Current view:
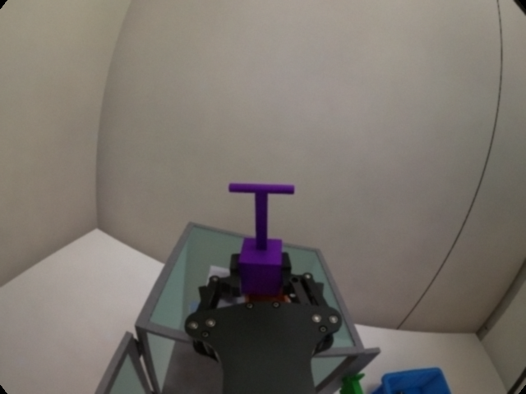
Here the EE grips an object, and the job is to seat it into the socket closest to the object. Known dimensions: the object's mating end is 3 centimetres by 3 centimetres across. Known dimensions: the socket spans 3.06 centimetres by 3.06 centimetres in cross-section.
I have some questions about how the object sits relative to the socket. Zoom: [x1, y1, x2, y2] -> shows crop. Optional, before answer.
[160, 110, 360, 310]
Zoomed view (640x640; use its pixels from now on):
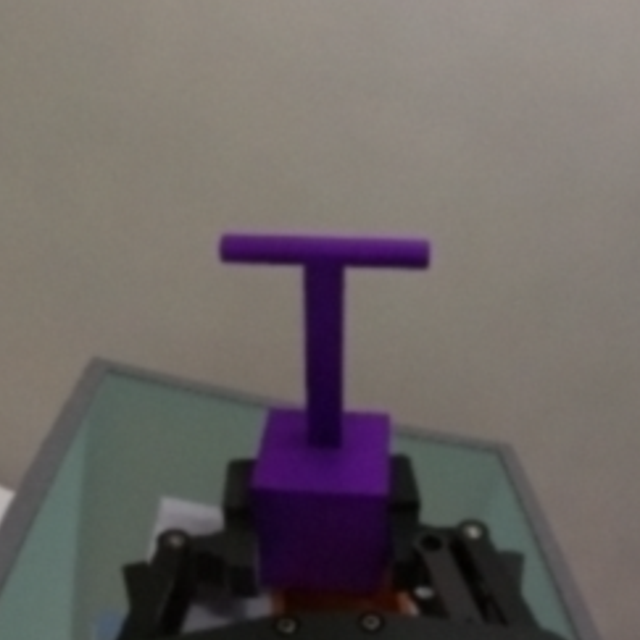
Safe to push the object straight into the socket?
No. Tilt the object's tail end 13 degrees right and 10 degrees away from the camera, pivoting on its bottom. Turn it 7 degrees counterclockwise, as seen from its tail end. Shift the object 7.7 mm right and 5.4 mm towards the camera. Then slide it straight in.
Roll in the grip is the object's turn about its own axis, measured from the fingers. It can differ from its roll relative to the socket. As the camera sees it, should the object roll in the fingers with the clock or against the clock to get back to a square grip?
against the clock
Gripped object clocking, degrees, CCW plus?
-8°
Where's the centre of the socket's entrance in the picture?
[341, 587]
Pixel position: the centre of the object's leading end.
[325, 547]
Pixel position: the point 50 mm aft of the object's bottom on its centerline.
[323, 391]
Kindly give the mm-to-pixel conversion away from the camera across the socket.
2.5
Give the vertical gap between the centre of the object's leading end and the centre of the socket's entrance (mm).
6.8 mm
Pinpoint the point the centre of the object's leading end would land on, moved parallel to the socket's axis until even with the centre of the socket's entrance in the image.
[318, 565]
